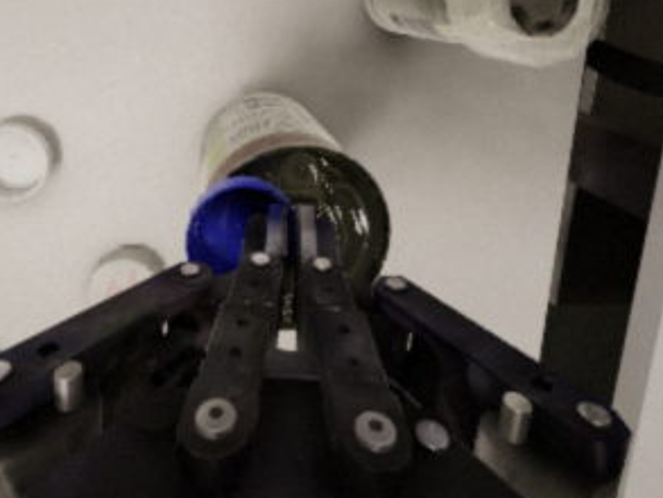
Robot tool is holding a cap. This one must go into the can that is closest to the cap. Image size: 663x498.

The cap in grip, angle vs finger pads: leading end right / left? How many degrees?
10 degrees left

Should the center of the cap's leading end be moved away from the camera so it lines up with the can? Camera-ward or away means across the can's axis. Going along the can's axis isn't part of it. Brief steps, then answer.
Leading end at (241, 225), can at (296, 240)
Gap along the axis ≈ 1.6 mm
Pushed straight in, it lands at (240, 223)
Its miss has a component of 33.7 px toward the camera
Scale that way ≈ 2.48 px/mm
Offset = 33.7 / 2.48 = 13.6 mm
=> Yes

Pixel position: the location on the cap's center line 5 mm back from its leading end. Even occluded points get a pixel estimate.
(242, 231)

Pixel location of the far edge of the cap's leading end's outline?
(255, 272)

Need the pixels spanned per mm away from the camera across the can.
2.4

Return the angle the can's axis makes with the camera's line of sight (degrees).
29

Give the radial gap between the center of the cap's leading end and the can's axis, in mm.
22.5

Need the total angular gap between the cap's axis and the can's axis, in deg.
0
